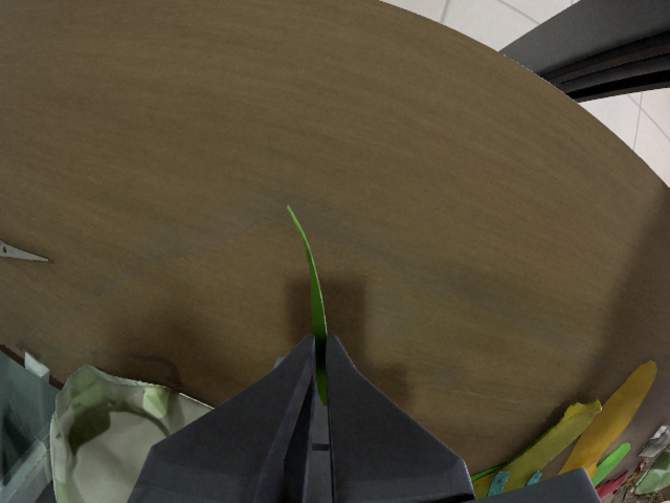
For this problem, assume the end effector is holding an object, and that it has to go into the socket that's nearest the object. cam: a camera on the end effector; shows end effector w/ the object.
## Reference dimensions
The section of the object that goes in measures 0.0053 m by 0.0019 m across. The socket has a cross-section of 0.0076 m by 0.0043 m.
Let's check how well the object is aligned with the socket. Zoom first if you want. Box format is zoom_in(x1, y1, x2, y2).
zoom_in(250, 330, 390, 470)
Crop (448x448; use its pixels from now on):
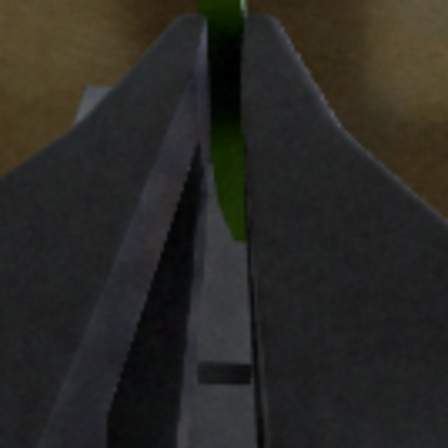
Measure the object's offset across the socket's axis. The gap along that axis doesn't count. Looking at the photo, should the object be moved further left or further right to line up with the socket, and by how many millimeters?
Further left, 2 mm
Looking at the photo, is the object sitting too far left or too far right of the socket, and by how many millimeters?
Too far right, 2 mm
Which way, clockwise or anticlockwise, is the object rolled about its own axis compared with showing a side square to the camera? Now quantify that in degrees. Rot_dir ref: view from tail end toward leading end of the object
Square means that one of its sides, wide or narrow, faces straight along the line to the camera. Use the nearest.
Can't tell exactly from this view: probably between 20° clockwise and 8° anticlockwise. I'd look again from closer, or from another side.
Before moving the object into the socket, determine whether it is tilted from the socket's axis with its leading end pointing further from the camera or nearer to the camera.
further
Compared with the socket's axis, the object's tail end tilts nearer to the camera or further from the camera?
nearer
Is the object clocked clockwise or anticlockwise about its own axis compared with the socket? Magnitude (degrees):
Can't tell exactly from this view: probably between 27° clockwise and 2° anticlockwise. I'd look again from closer, or from another side.
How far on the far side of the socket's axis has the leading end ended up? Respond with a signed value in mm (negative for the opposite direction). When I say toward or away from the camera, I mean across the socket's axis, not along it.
5
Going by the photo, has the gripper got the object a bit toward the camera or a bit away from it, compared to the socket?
A bit away from the camera, 5 mm.
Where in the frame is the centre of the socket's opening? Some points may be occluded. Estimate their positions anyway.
(224, 373)
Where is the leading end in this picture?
(243, 237)
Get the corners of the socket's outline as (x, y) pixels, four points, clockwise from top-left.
(197, 361), (252, 363), (252, 385), (196, 383)
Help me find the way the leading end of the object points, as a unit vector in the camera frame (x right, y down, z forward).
[0.07, 0.94, 0.34]
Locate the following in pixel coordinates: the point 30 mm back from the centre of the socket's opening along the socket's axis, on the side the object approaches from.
(225, 218)
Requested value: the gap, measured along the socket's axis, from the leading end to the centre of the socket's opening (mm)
22
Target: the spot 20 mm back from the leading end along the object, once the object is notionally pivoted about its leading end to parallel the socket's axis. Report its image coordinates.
(245, 115)
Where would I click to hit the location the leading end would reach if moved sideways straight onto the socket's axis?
(225, 263)
